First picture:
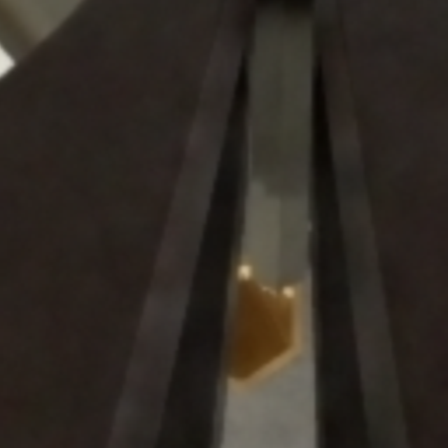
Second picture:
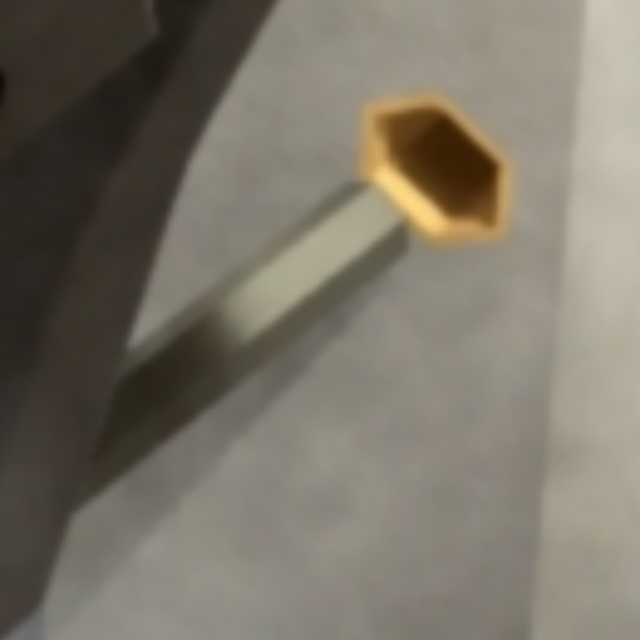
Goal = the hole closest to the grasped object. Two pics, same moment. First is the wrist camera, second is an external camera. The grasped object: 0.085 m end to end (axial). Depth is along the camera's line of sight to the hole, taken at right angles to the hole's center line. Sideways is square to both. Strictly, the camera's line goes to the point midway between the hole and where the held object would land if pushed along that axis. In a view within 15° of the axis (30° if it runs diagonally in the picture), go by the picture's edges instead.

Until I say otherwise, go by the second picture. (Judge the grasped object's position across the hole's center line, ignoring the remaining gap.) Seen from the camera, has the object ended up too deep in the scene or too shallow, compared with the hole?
Too deep

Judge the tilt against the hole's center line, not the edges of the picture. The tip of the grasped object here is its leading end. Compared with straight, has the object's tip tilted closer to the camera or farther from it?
Closer to the camera.

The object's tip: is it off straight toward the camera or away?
Toward, by 17°.
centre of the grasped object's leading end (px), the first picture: (278, 263)
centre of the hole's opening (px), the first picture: (242, 321)
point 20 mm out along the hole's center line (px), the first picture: (186, 213)
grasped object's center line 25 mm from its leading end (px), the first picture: (288, 53)
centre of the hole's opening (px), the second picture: (435, 170)
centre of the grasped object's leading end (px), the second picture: (379, 216)
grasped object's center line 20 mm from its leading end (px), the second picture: (127, 406)
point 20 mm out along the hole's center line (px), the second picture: (240, 338)
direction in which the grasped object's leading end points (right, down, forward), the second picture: [0.75, -0.55, 0.38]
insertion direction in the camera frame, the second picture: [0.61, -0.49, 0.63]
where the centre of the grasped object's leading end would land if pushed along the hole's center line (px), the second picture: (385, 210)
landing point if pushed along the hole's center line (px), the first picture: (279, 266)

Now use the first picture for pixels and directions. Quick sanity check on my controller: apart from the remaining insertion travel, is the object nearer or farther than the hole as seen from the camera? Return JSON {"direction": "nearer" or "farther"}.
{"direction": "farther"}

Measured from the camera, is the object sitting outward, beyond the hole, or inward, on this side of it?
Outward
